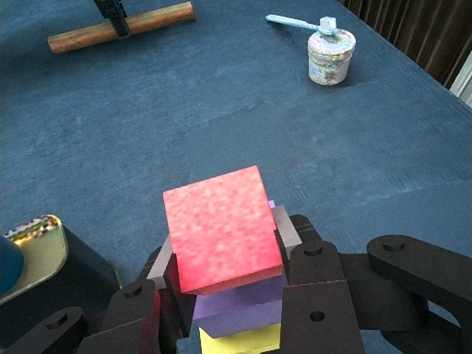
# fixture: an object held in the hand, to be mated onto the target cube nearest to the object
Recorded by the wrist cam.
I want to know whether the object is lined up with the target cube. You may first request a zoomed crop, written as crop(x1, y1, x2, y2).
crop(110, 120, 330, 340)
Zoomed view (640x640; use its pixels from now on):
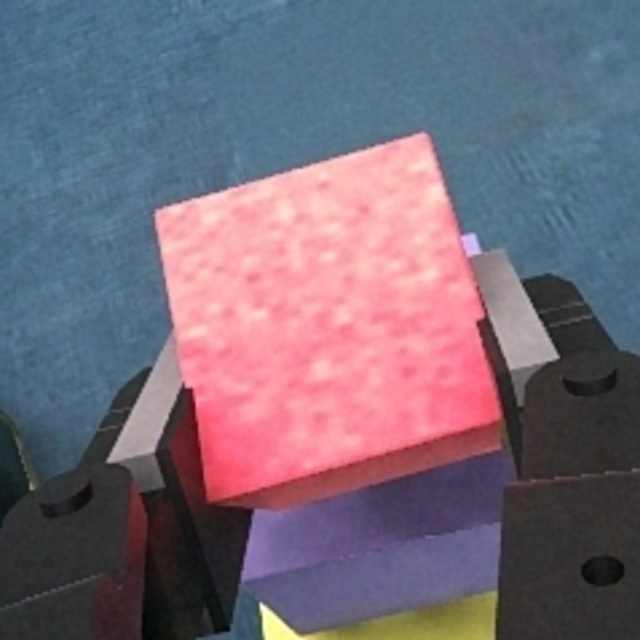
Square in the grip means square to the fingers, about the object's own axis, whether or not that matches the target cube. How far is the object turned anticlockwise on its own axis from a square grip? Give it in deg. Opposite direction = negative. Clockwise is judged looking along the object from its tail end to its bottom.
3
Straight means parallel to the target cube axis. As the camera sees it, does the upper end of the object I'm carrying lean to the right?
No
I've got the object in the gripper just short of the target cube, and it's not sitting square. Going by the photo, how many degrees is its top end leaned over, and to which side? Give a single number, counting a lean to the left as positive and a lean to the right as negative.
4°
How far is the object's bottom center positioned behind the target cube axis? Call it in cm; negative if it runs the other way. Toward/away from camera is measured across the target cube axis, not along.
-0.2
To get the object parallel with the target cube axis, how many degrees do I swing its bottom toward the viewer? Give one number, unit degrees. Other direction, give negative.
13
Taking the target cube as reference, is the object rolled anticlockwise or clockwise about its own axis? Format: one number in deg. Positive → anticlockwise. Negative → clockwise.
2
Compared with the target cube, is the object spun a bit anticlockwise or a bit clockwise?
anticlockwise
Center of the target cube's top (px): (367, 389)
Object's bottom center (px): (363, 359)
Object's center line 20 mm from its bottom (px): (342, 332)
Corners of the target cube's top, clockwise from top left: (206, 292), (476, 230), (563, 507), (234, 584)
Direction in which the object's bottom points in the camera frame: [0.13, 0.37, 0.92]
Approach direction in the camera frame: [0.12, 0.58, 0.80]
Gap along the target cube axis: 1.6 cm
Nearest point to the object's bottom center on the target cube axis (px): (354, 347)
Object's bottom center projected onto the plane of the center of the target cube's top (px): (375, 400)
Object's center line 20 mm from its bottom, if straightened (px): (344, 297)
